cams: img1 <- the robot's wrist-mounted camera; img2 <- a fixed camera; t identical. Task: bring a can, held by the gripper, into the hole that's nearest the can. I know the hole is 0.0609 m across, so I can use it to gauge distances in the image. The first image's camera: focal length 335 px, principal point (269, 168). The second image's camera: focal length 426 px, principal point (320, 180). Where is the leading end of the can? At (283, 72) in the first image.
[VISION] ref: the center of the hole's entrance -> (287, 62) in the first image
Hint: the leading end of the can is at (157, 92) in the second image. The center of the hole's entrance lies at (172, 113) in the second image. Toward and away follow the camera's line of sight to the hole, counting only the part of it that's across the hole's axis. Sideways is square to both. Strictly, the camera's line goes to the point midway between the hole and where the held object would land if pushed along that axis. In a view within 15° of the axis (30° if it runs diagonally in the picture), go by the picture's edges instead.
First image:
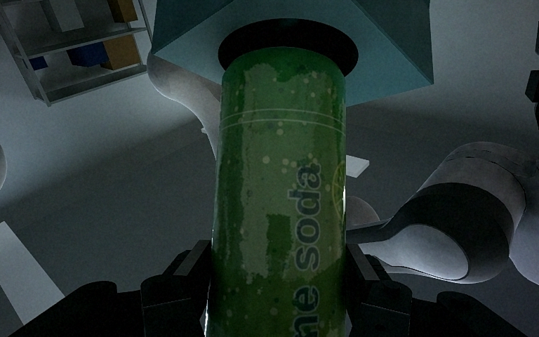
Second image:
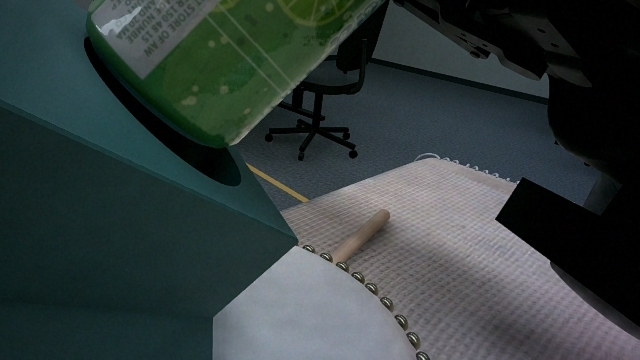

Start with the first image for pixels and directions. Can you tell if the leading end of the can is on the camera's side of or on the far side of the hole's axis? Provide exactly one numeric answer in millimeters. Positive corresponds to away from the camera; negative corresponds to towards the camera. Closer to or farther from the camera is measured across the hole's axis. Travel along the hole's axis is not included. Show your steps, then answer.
The first image: leading end at (283, 72), hole at (287, 62)
The second image: leading end at (157, 92), hole at (172, 113)
Let g be the gap along the axis, d the offset away from the first image's camera, and s the offset to the right in the first image
s ≈ -1.4 mm
In the first image it looks 4.7 mm out along the axis: 0.87 g + 0.49 d = 4.7
In the second image it looks -7.5 mm across the axis (down is positive): -1.0 d - 0.01 s = -7.5
Solving: g = 1.2 mm, d = 7.5 mm
Answer: 7.5
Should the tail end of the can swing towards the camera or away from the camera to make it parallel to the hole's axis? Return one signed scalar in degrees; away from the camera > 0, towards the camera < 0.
-1
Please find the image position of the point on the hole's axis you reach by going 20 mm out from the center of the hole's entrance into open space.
(286, 104)
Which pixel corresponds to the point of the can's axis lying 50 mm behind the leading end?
(280, 179)
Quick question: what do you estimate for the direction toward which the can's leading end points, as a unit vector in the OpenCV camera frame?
[0.04, -0.98, 0.18]
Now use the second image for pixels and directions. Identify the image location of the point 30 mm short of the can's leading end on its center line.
(225, 23)
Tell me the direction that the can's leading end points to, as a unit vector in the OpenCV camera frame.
[-0.73, 0.68, 0.10]
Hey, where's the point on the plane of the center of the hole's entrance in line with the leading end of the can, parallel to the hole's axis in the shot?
(154, 94)
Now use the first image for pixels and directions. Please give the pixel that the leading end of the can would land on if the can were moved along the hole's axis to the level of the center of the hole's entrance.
(283, 70)
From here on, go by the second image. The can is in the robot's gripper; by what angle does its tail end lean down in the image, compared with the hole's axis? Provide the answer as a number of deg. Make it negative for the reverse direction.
-1
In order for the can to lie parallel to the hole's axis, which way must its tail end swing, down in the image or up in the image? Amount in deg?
Down, 1 degree
